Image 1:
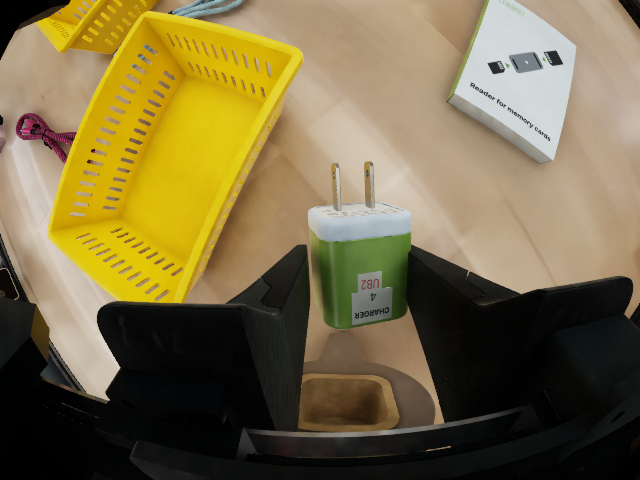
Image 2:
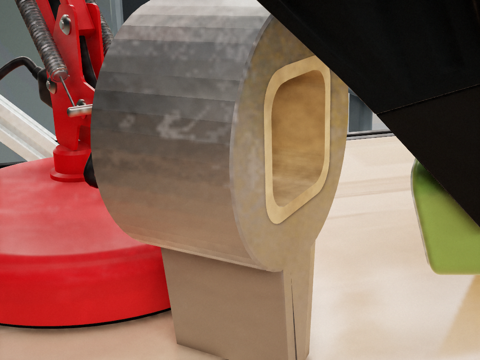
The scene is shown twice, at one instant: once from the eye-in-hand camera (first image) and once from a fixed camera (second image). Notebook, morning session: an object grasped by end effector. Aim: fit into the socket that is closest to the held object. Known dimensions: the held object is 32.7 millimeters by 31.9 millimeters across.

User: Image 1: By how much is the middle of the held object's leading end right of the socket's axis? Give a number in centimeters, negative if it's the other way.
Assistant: 0.45
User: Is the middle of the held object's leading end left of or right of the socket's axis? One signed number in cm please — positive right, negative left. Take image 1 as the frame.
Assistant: 0.45
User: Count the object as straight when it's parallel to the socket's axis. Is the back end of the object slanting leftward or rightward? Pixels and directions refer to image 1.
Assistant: It slants leftward.
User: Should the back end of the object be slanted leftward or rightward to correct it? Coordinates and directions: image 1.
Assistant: It should be slanted rightward.
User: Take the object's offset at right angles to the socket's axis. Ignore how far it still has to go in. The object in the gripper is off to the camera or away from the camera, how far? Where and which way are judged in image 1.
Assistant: Away from the camera, 10.2 mm.
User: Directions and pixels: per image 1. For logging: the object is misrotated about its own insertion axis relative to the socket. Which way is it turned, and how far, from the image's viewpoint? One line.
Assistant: counterclockwise 15 degrees
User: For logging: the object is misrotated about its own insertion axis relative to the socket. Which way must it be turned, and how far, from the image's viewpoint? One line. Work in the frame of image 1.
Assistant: clockwise 15 degrees
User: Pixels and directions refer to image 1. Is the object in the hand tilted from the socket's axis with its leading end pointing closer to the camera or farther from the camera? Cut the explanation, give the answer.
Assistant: Farther
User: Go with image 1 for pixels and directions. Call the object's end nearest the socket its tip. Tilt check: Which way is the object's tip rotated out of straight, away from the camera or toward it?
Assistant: The tip is rotated 11° away from the camera.
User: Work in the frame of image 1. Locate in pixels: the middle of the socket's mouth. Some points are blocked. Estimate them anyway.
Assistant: (342,399)
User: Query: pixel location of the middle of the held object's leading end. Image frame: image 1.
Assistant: (359,307)
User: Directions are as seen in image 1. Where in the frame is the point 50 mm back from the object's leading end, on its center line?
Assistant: (355,179)
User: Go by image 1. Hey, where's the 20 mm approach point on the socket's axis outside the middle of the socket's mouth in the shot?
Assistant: (344,357)
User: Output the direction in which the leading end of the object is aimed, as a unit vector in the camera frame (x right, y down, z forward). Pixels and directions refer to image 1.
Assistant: [0.06, 0.96, 0.26]
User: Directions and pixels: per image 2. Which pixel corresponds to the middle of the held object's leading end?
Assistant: (428,195)
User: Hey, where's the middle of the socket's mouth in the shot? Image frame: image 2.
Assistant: (300,136)
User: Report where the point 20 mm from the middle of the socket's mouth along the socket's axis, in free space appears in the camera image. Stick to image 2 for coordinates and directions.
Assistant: (369,144)
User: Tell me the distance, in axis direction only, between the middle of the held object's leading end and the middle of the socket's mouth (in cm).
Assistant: 3.72 cm
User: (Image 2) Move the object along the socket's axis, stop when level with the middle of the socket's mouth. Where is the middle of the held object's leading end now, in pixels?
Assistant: (293,175)
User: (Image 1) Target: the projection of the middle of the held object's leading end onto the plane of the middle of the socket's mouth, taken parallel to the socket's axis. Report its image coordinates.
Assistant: (353,387)
